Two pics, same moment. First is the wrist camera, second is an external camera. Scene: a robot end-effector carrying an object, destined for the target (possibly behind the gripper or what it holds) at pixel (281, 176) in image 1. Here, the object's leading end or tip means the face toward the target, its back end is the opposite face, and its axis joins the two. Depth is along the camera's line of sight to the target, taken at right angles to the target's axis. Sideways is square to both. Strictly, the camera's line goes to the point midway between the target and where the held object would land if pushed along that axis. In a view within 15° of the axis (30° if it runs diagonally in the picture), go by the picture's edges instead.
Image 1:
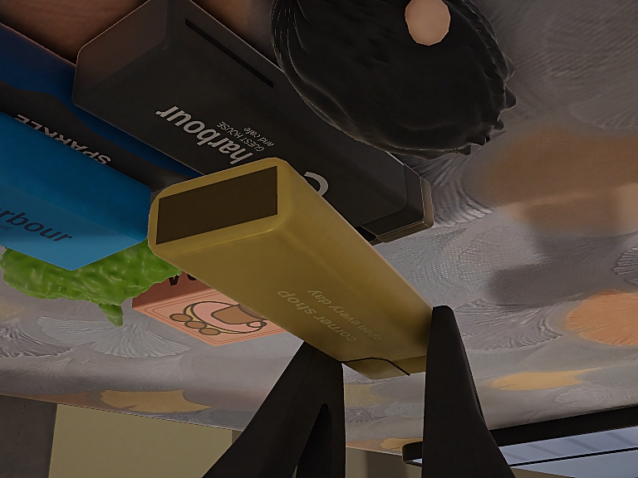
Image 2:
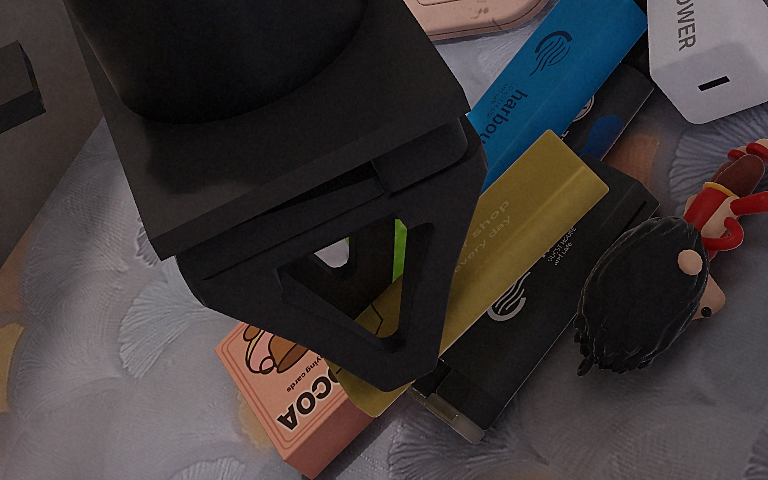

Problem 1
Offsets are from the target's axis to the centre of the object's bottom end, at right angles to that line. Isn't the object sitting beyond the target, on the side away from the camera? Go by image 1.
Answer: Yes
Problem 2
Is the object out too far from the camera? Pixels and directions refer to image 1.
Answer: Yes
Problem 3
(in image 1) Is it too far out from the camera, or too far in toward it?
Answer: Too far out from the camera, 3 mm.
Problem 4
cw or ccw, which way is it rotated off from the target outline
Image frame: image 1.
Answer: cw
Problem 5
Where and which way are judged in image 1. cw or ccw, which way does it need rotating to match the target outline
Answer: ccw
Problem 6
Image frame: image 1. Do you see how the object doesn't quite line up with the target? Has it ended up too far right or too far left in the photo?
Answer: It's ended up too far right.
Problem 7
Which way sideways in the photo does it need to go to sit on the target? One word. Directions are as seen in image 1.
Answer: left
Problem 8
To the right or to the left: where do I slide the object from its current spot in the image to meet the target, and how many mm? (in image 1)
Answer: To the left, 9 mm
